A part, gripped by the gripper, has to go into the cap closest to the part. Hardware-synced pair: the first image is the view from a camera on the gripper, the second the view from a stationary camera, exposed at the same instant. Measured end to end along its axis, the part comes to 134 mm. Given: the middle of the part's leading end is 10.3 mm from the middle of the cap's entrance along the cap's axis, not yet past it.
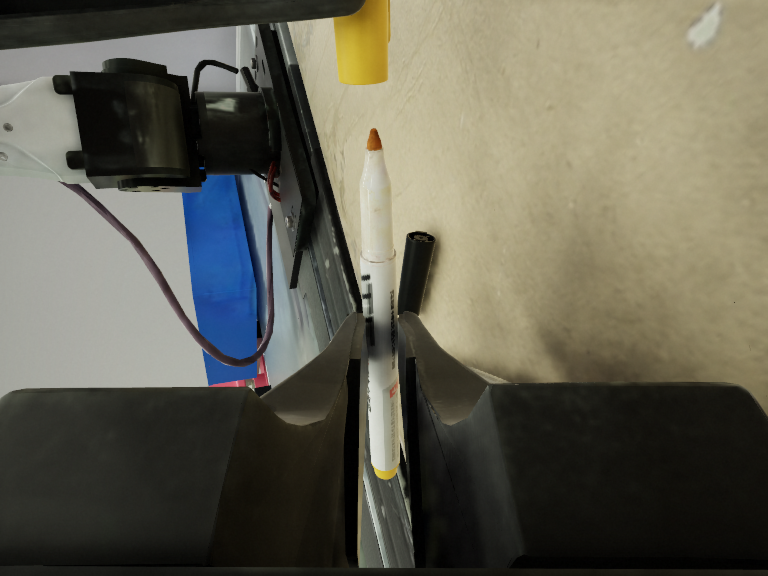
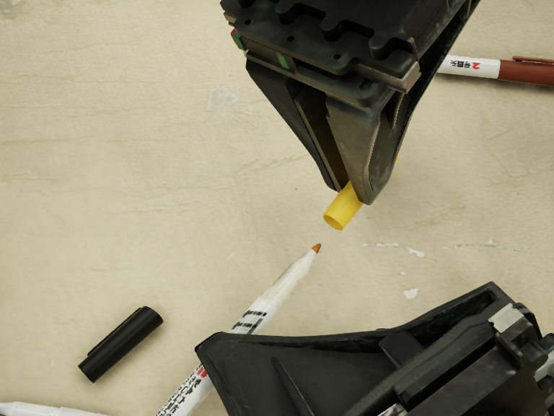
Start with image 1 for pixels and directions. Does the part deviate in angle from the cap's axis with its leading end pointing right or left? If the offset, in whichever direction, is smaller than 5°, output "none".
none
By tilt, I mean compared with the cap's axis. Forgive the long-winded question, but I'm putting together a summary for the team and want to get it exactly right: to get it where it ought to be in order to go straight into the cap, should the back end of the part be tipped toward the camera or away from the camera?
Toward
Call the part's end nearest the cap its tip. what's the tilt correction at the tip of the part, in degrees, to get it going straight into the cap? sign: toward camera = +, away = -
-3.7°
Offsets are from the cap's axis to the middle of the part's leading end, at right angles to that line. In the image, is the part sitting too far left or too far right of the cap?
Right
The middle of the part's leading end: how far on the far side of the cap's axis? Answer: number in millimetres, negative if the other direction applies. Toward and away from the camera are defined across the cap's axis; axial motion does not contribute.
-0.5
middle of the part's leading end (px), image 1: (373, 128)
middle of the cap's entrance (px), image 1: (363, 80)
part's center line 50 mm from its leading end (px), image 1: (379, 300)
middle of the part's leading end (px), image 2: (320, 243)
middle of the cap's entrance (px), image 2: (332, 222)
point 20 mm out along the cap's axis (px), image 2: (304, 258)
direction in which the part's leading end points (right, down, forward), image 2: [0.65, -0.72, 0.25]
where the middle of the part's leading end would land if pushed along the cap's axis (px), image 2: (334, 225)
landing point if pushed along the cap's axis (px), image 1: (371, 80)
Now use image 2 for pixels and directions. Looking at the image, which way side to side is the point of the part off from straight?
Right
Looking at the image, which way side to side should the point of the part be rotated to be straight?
Left
